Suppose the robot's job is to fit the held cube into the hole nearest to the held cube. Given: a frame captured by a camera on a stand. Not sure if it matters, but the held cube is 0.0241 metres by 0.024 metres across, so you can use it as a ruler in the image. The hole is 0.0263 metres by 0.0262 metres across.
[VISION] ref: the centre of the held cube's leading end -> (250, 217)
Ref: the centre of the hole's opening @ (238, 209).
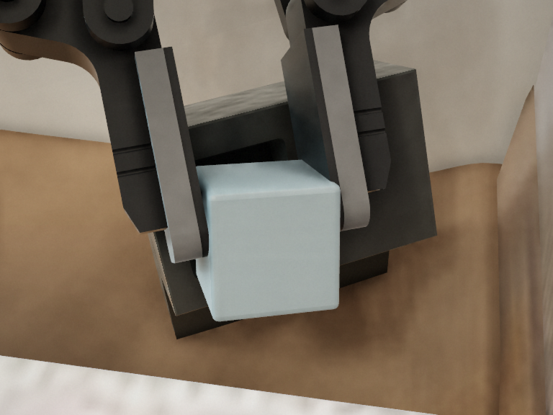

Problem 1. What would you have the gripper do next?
Tilt the held cube's tail end 3 degrees right, pivoting on its leading end. Twist it 11 degrees counterclockwise, as seen from its tail end. Then slide it straight in.
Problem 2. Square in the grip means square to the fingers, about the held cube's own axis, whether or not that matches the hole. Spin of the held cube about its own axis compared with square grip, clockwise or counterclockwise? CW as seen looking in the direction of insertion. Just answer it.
Clockwise
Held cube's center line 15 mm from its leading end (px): (266, 239)
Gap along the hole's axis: 8.0 mm
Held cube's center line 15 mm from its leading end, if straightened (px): (270, 240)
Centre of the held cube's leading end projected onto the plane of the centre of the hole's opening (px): (241, 207)
